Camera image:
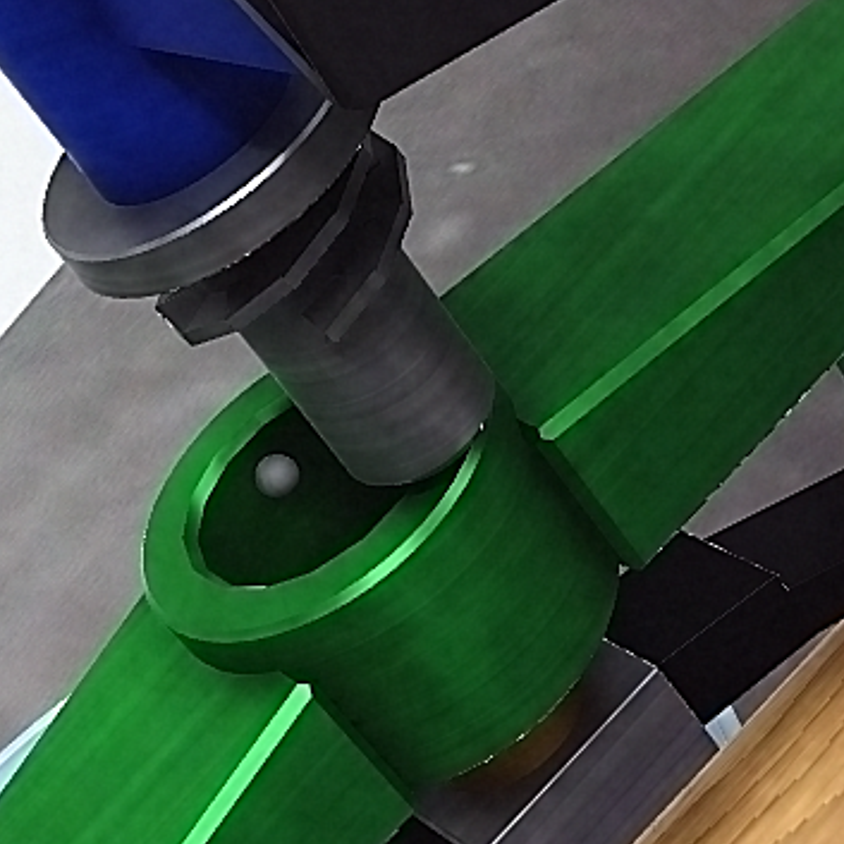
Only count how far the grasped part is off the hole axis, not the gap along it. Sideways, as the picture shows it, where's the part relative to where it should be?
Too far right

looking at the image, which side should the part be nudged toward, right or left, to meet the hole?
left

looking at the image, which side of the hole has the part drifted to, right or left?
right

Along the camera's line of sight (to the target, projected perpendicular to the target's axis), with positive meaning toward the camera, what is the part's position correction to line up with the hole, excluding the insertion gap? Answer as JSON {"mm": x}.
{"mm": -7}

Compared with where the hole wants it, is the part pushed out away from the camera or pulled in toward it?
Pulled in

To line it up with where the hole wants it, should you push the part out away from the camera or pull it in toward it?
Push out
